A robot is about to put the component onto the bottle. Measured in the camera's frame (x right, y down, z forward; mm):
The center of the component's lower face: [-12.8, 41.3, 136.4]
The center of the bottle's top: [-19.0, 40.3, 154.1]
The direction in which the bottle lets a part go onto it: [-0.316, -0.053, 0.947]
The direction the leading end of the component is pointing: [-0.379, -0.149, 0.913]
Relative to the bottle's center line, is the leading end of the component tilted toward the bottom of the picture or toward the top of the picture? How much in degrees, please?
5.6° up
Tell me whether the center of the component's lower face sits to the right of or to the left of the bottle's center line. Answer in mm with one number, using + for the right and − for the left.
0.4
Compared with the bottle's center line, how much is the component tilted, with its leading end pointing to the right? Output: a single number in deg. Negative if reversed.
-3.9
